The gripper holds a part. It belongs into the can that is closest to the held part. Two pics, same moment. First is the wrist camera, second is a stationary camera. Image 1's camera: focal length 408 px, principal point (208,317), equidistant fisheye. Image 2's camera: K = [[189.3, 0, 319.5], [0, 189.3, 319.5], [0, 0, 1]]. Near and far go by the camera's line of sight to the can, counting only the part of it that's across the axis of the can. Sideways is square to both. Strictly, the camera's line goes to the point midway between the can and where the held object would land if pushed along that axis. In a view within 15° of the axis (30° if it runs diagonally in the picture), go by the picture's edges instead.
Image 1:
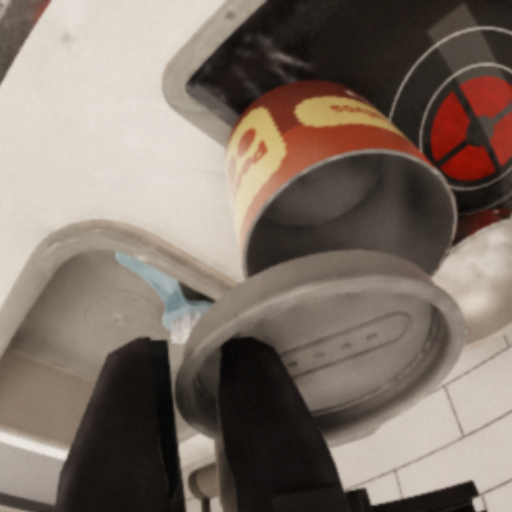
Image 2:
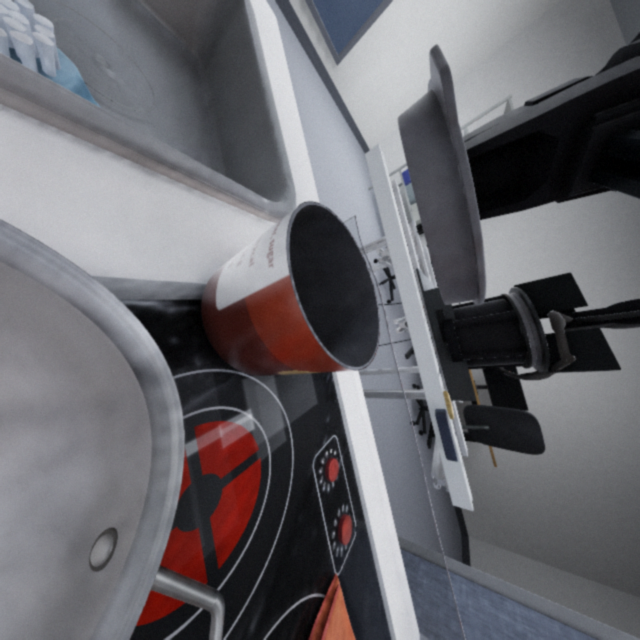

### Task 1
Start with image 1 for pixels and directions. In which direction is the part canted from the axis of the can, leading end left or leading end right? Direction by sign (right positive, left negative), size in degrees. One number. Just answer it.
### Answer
-1
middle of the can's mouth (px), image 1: (356,252)
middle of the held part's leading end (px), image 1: (317,350)
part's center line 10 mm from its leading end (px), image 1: (327,387)
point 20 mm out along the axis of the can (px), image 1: (380,305)
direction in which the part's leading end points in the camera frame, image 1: [-0.08, -0.75, 0.65]
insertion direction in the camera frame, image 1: [-0.07, -0.77, 0.64]
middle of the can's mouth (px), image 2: (347,285)
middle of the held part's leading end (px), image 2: (422,222)
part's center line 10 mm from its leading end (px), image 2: (456,208)
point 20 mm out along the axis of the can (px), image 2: (399,267)
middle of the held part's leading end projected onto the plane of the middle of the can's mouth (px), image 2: (351,255)
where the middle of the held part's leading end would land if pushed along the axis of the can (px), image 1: (292,263)
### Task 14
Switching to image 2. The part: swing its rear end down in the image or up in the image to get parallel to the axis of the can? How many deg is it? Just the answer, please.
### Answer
up, 1°
